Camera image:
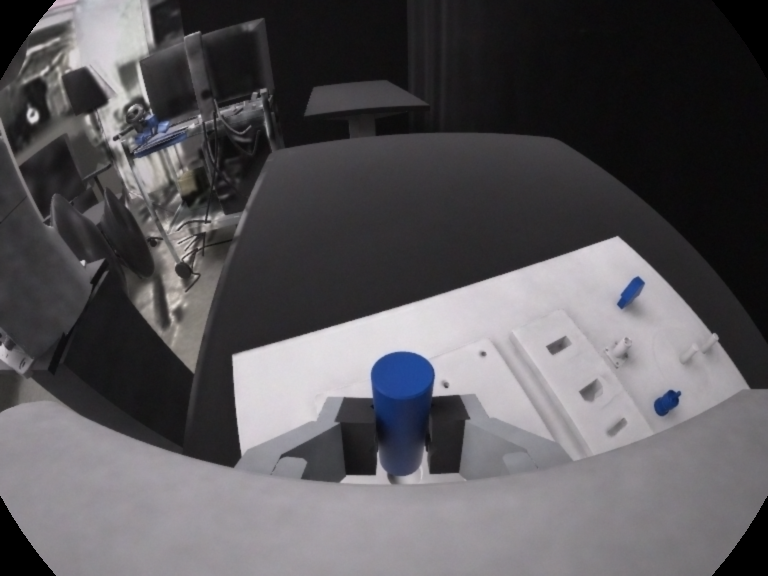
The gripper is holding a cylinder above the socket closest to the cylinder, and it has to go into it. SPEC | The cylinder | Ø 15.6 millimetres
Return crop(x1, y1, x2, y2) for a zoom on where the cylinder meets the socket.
crop(320, 370, 470, 520)
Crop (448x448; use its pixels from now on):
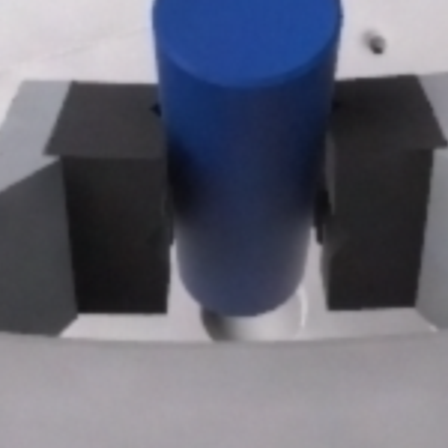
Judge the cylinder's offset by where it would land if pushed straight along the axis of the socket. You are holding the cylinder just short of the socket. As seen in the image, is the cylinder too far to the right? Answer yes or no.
No
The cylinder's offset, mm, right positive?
-2 mm
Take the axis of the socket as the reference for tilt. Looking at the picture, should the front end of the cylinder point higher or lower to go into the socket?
higher
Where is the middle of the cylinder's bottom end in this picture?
(241, 262)
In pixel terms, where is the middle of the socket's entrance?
(253, 306)
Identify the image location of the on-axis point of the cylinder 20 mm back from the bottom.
(243, 184)
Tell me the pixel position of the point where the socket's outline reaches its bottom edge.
(254, 356)
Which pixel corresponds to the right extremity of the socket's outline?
(306, 304)
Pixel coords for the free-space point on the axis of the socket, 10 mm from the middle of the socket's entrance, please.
(255, 296)
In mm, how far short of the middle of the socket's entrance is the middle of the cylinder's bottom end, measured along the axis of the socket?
Unclear when looking along the axis: about 32 to 48 mm. A look from the side would help.
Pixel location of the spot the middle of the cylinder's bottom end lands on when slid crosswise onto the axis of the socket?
(261, 263)
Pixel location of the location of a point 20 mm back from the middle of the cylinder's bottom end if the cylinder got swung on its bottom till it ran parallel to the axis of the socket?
(244, 223)
